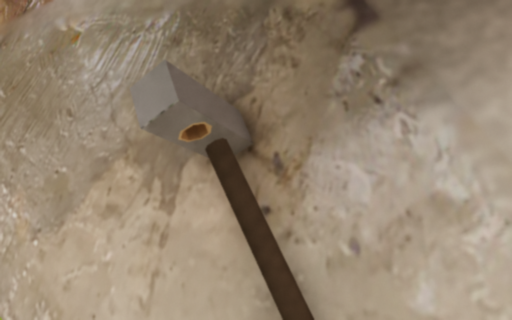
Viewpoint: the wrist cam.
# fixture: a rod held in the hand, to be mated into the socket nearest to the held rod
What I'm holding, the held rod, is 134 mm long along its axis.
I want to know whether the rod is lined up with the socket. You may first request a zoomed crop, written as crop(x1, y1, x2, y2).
crop(150, 80, 270, 200)
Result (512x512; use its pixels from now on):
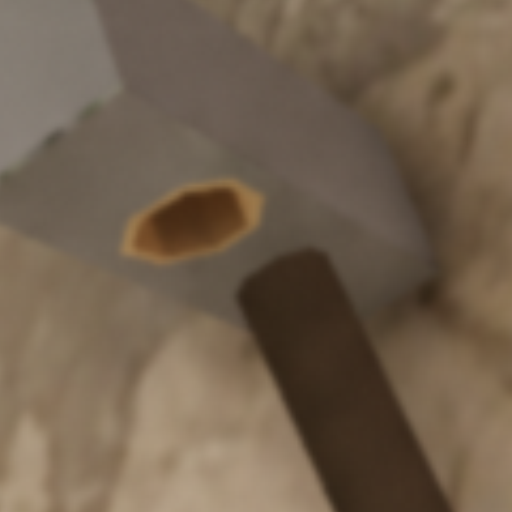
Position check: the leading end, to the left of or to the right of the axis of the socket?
right
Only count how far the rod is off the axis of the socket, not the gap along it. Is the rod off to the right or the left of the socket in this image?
The right
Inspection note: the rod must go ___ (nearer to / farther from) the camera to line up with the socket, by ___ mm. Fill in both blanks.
Farther from, 3.4 mm
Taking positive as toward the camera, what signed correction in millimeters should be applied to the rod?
-3.4 mm
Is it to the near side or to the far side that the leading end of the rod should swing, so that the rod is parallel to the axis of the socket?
far side
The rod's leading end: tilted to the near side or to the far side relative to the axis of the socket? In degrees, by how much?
8 degrees to the near side
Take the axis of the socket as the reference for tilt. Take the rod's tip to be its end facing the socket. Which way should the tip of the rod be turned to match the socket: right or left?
Right
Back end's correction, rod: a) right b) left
b
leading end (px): [281, 274]
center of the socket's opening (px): [193, 224]
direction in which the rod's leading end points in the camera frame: [-0.43, -0.85, 0.31]
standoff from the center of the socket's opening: 13.0 mm
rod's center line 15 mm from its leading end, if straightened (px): [321, 381]
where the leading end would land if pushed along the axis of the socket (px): [249, 188]
